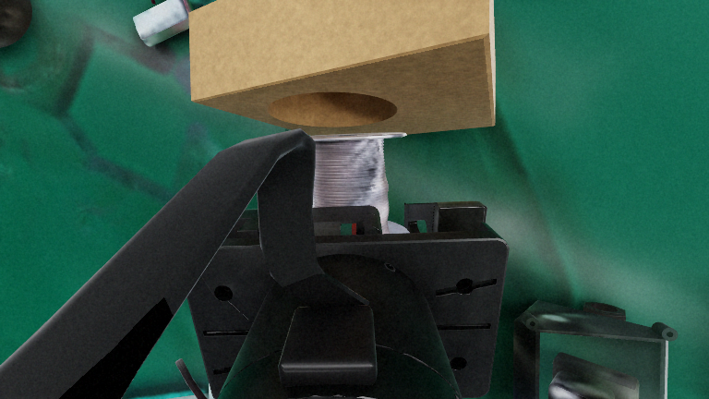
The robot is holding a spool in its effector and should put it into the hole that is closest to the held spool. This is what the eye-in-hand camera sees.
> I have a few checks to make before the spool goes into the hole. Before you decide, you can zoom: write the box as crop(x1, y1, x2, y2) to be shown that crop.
crop(200, 10, 510, 320)
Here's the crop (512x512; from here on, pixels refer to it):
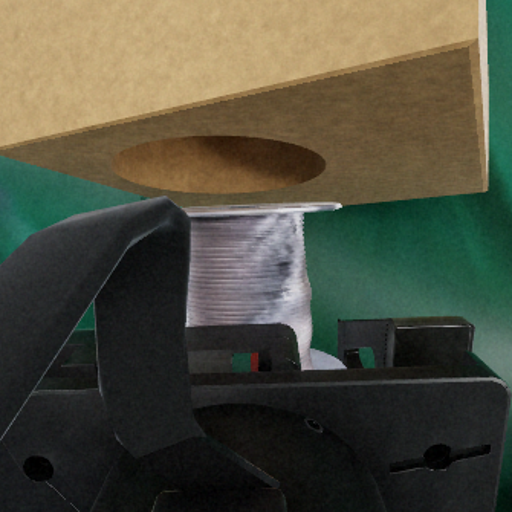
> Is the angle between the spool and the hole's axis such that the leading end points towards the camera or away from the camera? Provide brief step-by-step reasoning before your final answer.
If it were straight, the spool would be seen about 79° from end-on
It's seen about 91° from end-on
Its tail end leans 91 - 79 = 12° away from the camera, so its leading end points towards the camera
Answer: Towards
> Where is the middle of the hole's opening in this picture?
x=219, y=170
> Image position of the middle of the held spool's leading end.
x=236, y=206
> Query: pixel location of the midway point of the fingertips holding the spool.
x=252, y=341
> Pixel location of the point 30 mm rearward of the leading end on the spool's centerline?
x=240, y=297
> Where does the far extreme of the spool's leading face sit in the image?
x=234, y=204
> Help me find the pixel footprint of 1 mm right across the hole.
3.1
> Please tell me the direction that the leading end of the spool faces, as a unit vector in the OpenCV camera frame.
[-0.03, -0.97, -0.24]
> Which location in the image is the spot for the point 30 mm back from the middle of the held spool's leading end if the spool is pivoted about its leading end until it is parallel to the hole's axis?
x=237, y=299
